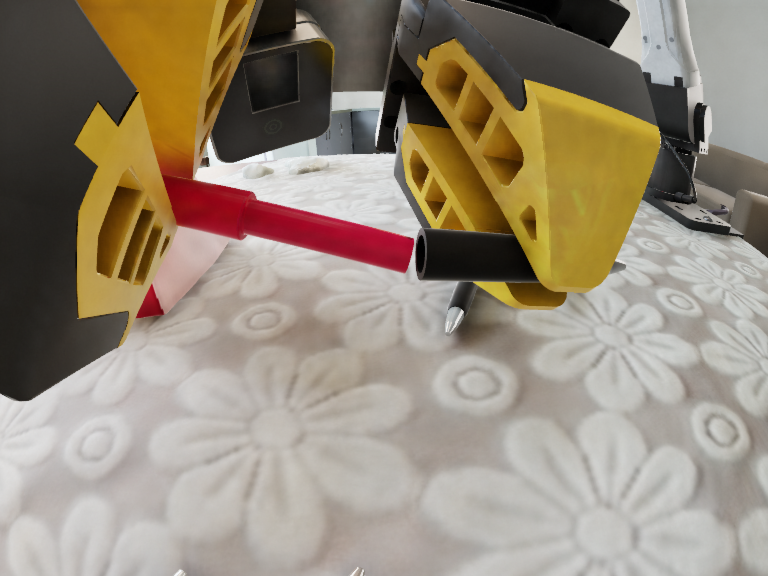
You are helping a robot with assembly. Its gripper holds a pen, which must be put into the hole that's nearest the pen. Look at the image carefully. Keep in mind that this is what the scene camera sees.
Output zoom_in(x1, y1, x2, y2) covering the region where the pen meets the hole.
zoom_in(270, 200, 440, 370)
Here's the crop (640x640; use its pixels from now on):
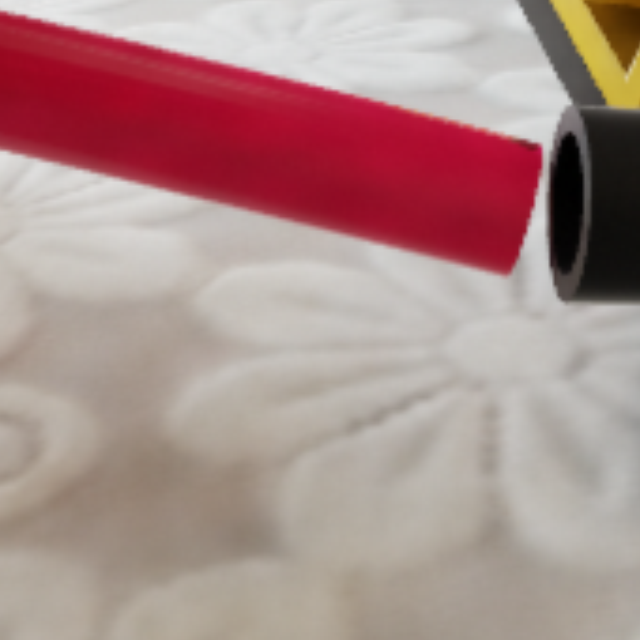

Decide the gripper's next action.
Tilt the pen's back end 13° toward the bottom of the picture and 4° toward the viewer, pivoting on its leading end. Shift the pen 2.1 mm toward the viewer. Then slide it straight in.

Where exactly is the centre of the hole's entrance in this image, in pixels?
[566, 203]

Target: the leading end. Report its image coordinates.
[524, 211]

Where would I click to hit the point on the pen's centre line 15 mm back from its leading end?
[256, 143]

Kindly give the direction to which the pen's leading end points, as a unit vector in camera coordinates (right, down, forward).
[0.97, 0.24, 0.07]

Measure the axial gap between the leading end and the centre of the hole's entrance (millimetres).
1.9

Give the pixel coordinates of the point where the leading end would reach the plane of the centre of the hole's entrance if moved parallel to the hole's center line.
[557, 212]

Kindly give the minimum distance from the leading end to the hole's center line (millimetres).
2.1
